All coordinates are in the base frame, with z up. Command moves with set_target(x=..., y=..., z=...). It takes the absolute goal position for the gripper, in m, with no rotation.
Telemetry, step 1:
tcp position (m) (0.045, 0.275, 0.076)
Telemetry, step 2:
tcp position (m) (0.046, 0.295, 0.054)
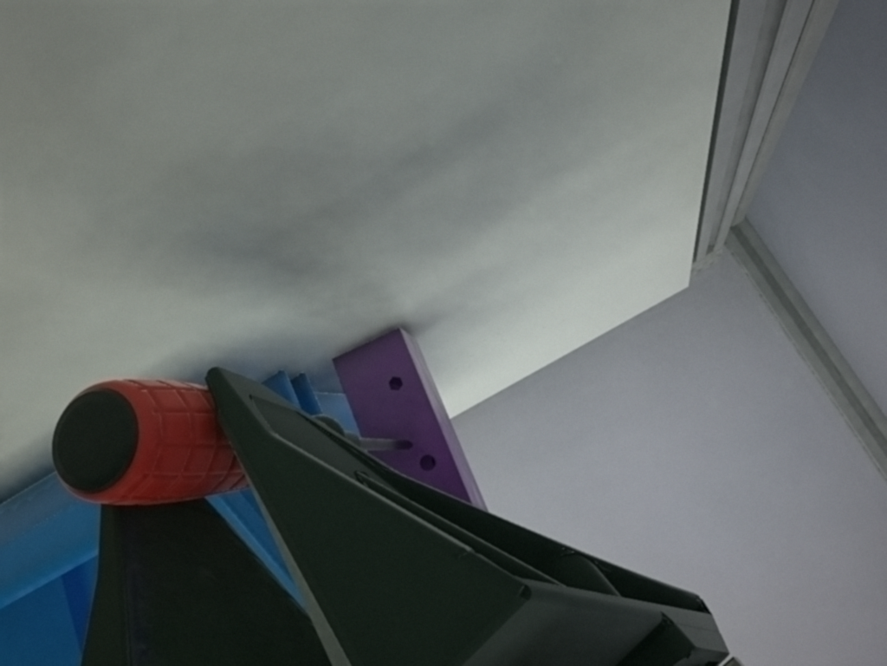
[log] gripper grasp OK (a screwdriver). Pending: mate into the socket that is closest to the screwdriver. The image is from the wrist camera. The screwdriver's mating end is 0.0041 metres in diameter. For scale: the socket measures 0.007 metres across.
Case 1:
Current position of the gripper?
(0.046, 0.295, 0.054)
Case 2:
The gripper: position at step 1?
(0.045, 0.275, 0.076)
